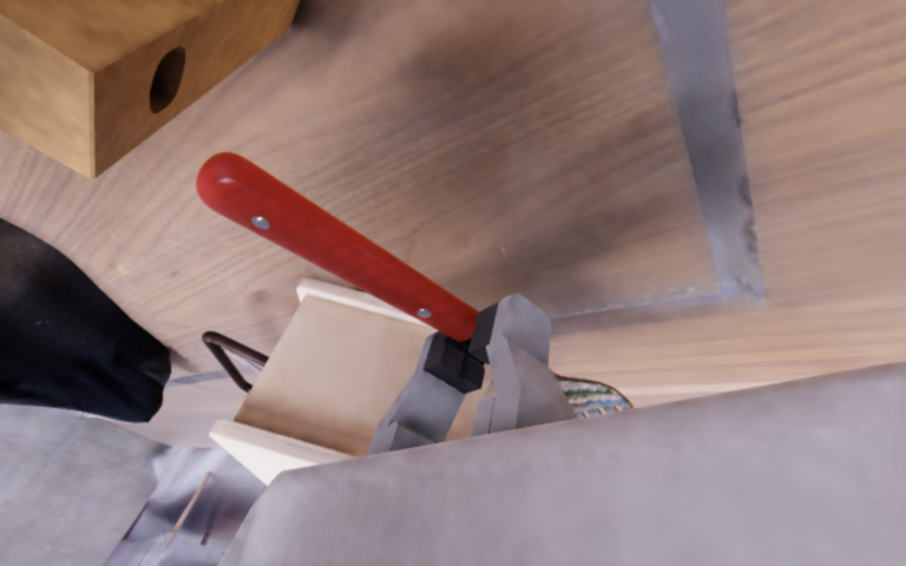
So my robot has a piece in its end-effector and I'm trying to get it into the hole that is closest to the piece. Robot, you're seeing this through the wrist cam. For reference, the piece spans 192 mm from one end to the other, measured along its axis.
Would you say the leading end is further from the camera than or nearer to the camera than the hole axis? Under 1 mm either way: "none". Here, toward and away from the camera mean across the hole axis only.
nearer
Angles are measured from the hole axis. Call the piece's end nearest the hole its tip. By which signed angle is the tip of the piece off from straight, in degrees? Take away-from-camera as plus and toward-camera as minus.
-4°
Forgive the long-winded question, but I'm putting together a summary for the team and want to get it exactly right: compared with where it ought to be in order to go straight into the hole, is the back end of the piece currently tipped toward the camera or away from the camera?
Away
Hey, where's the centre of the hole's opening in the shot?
(167, 81)
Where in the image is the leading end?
(201, 168)
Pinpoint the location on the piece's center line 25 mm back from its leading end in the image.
(300, 228)
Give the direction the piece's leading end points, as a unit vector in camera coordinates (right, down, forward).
[-0.76, -0.50, -0.42]
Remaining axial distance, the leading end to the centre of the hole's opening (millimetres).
17 mm
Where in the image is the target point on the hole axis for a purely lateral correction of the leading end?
(236, 129)
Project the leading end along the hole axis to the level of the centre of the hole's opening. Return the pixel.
(124, 120)
